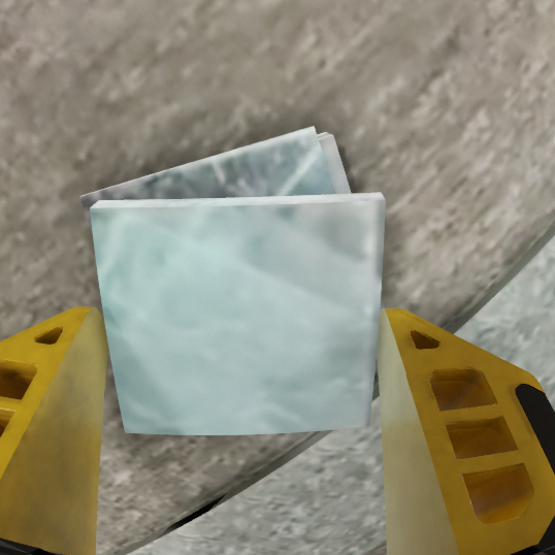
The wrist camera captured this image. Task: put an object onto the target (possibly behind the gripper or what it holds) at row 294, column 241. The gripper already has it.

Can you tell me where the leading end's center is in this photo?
[239, 326]
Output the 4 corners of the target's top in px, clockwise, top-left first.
[77, 196], [323, 120], [388, 370], [173, 431]
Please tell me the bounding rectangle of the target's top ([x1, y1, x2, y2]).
[77, 120, 388, 431]
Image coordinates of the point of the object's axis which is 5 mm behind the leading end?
[238, 336]
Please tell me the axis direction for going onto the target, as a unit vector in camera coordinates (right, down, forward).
[-0.05, -0.10, 0.99]
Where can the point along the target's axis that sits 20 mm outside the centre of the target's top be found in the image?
[243, 327]
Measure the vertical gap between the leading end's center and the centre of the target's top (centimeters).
1.2
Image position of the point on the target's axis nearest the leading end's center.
[242, 312]
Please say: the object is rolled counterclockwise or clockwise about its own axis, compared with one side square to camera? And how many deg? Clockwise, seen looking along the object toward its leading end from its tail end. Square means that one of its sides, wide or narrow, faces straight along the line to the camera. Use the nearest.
10.7 deg counterclockwise
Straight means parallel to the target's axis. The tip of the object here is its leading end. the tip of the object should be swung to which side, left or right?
left
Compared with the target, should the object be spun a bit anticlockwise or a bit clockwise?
anticlockwise
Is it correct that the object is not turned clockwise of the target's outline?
No
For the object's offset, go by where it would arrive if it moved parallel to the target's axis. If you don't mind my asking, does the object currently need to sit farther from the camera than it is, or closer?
closer
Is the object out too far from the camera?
Yes
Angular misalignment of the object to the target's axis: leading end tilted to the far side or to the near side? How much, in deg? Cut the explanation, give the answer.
5.4 deg to the near side
